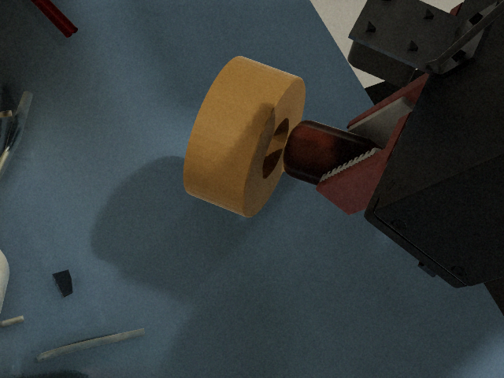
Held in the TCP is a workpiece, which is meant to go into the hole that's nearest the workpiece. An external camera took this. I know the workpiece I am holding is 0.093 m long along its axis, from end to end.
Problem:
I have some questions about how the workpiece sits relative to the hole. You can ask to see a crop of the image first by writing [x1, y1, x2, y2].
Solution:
[240, 50, 370, 180]
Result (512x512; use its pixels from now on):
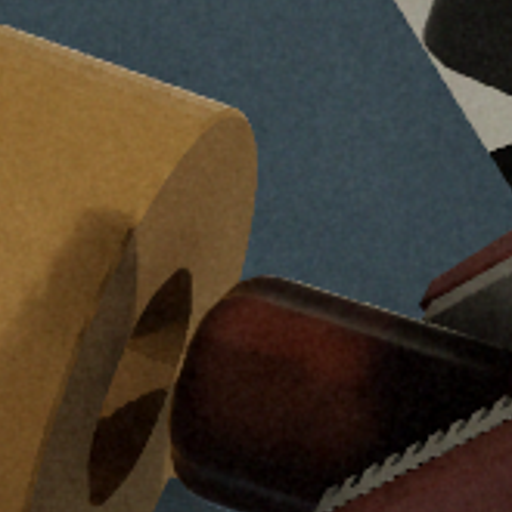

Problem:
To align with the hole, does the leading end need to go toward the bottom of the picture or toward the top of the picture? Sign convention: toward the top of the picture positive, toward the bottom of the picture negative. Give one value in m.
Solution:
-0.004

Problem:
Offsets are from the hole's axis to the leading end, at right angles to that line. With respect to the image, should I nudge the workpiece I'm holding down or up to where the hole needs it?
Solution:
down

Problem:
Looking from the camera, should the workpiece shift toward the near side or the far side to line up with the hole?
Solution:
Far side

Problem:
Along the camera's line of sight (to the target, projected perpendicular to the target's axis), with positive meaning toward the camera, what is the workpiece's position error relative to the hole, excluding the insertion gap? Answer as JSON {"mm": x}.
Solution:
{"mm": 4}

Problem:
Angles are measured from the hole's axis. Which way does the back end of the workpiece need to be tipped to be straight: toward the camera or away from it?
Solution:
The back end needs to be tipped away from the camera.

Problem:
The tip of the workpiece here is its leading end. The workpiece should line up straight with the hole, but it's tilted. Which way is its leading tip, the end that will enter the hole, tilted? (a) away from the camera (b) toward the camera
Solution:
a
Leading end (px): [198, 375]
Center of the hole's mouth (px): [140, 387]
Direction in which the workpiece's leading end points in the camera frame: [-0.90, -0.31, 0.30]
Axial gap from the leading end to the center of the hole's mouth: 0.007 m
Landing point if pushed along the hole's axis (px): [144, 354]
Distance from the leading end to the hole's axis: 0.005 m
